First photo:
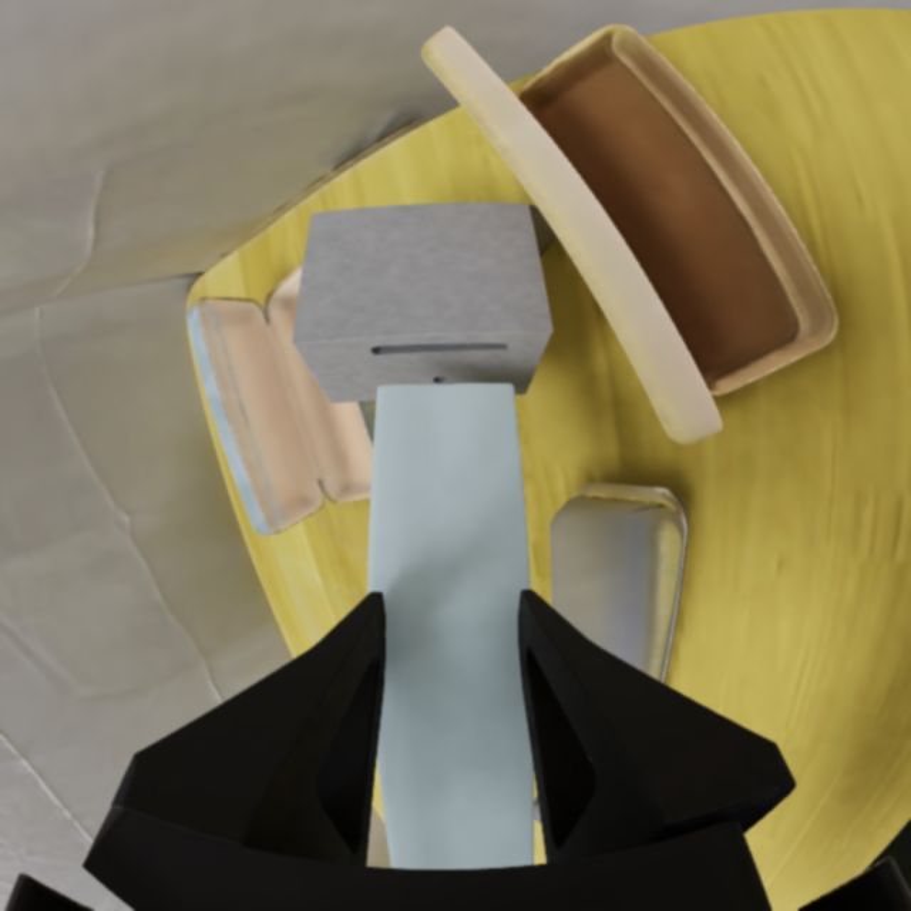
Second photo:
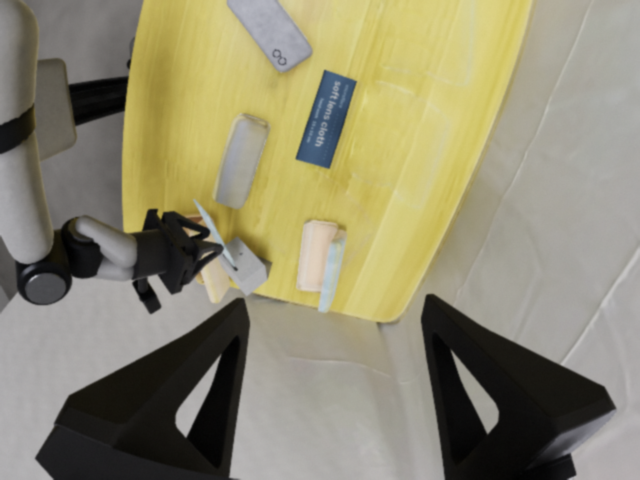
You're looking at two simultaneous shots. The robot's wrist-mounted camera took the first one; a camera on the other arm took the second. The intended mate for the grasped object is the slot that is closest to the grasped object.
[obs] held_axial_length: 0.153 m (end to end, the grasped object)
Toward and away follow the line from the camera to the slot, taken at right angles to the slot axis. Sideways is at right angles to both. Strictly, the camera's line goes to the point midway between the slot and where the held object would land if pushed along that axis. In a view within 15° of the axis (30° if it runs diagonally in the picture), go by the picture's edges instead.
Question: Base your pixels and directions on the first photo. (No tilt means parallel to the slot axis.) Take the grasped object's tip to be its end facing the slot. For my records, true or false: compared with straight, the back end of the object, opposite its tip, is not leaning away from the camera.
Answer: True
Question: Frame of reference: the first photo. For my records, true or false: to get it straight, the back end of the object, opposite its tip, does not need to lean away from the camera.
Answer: False
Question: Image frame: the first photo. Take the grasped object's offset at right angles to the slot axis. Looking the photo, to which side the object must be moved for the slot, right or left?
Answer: Left
